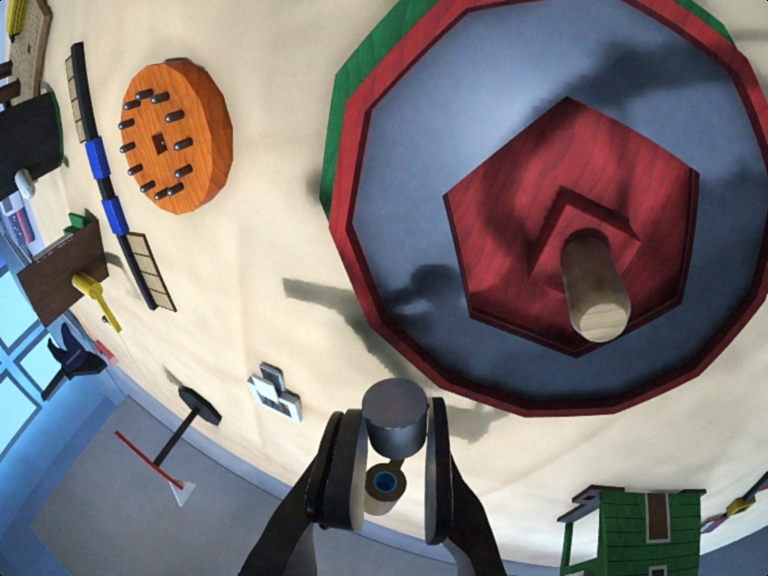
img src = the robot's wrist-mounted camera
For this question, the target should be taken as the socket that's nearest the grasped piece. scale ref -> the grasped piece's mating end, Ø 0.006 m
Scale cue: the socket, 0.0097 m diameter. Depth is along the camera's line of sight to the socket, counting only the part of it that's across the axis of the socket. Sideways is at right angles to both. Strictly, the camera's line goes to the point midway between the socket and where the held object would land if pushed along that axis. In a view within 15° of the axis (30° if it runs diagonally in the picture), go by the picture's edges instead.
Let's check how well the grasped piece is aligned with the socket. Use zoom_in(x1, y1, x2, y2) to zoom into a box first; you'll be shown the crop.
zoom_in(370, 410, 470, 510)
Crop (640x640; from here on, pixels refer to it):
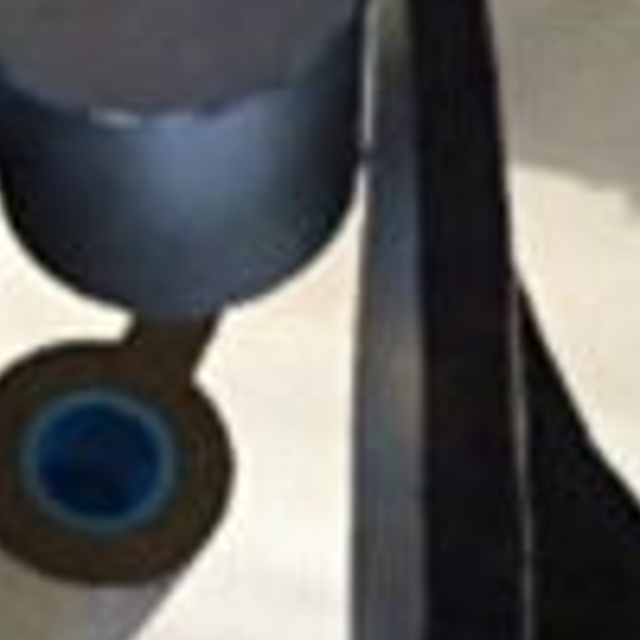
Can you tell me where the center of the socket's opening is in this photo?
[98, 460]
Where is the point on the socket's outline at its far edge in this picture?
[124, 409]
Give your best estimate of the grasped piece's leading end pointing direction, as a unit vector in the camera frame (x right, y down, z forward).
[0.08, 0.83, 0.54]
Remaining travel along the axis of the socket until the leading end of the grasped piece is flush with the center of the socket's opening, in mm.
39.4 mm
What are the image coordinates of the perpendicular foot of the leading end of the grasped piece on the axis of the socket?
[186, 282]
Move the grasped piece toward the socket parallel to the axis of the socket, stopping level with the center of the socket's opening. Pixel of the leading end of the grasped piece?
[103, 478]
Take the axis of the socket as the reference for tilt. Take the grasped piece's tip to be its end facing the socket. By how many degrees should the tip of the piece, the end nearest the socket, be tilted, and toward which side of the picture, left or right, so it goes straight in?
14° to the left
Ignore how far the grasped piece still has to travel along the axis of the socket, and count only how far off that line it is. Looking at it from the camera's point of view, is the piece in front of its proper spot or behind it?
front
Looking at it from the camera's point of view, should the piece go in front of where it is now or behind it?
behind
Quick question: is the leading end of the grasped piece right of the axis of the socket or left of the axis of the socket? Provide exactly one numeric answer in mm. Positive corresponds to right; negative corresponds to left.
0.9
